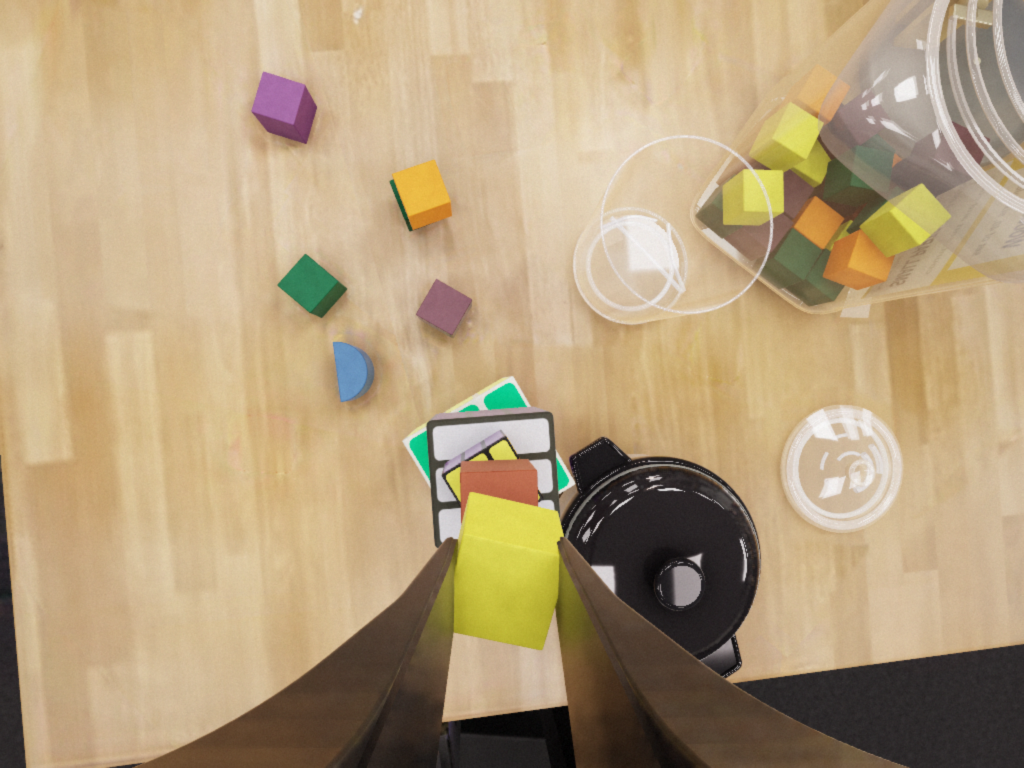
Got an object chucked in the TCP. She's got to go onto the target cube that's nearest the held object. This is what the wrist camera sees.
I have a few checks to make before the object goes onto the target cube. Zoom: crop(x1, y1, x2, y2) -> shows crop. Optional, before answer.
crop(380, 400, 610, 630)
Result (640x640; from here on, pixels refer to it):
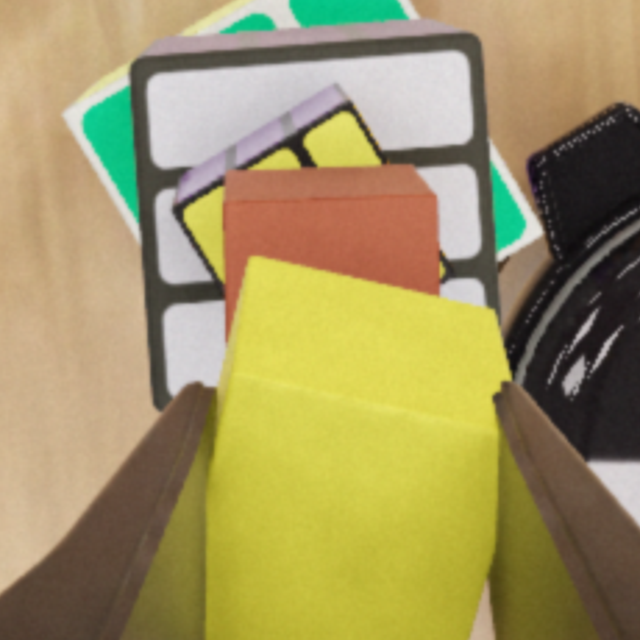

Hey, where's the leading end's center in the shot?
(343, 394)

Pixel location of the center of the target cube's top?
(333, 307)

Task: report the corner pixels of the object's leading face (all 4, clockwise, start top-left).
(249, 252), (496, 307), (433, 530), (194, 479)

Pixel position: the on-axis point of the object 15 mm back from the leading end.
(344, 473)

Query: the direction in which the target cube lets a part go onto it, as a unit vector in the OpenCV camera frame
[-0.09, 0.00, 1.00]

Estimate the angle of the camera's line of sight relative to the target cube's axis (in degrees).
14.3

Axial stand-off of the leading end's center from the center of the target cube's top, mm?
Can't tell exactly when looking along the axis: roughly 7 to 26 mm. A side view would settle it.

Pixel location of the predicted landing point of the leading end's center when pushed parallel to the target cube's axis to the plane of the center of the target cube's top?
(330, 336)

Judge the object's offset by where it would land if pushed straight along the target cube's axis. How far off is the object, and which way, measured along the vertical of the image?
3.4 mm toward the bottom

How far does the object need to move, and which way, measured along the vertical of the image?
3.4 mm toward the top

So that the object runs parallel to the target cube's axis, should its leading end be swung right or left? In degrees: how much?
3.7 degrees left

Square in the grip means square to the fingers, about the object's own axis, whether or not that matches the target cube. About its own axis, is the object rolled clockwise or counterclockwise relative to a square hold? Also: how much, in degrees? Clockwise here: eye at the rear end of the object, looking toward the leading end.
13.2 degrees clockwise

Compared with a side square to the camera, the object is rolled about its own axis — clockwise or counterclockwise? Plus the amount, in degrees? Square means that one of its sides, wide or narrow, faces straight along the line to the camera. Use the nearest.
14.1 degrees clockwise

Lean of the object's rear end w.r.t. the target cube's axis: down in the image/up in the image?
Down

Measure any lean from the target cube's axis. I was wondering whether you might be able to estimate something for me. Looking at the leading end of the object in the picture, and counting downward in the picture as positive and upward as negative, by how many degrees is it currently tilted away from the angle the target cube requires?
-10.8°

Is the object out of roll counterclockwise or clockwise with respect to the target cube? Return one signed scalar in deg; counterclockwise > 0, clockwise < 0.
-14.8
